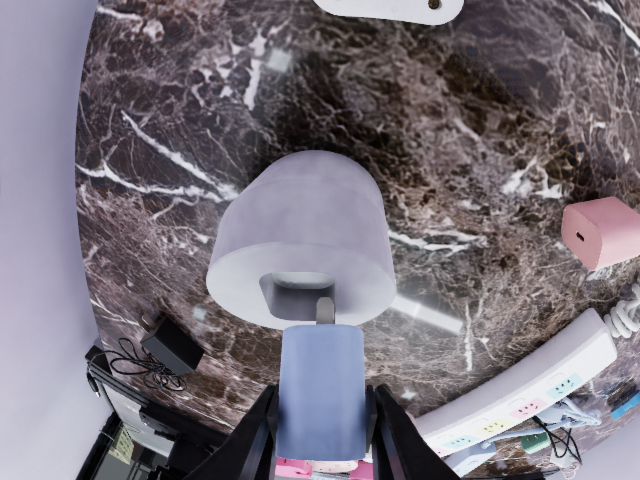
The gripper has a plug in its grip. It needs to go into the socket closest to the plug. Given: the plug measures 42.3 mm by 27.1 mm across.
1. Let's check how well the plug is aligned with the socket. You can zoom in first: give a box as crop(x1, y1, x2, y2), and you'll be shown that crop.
crop(190, 160, 510, 480)
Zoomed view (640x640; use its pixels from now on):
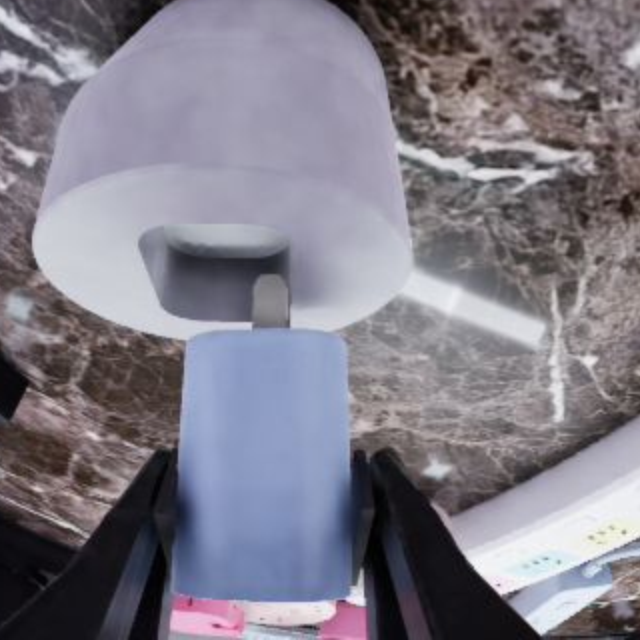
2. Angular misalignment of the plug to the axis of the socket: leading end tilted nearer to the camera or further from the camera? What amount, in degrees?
Nearer, 1°
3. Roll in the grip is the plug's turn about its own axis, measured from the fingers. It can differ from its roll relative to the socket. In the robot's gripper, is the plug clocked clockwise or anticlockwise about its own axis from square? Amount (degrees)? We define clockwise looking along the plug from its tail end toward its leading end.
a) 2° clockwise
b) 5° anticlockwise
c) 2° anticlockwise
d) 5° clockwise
b
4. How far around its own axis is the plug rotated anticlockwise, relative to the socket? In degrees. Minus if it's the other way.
5
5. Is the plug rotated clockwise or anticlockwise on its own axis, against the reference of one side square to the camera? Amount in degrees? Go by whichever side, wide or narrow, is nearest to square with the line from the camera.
Anticlockwise, 5°
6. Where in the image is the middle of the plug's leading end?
x=273, y=289
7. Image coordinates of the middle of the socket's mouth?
x=221, y=281
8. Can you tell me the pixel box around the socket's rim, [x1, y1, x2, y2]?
[137, 223, 296, 322]
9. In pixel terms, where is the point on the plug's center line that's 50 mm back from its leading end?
x=268, y=545
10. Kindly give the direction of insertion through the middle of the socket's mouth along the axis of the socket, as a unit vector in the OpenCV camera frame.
[0.01, -0.79, 0.61]
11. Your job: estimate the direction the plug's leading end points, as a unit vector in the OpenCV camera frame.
[0.02, -0.80, 0.59]
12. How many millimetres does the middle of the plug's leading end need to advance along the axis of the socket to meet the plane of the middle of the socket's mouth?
1.5 mm
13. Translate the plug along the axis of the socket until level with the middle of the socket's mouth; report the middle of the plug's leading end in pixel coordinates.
x=273, y=282
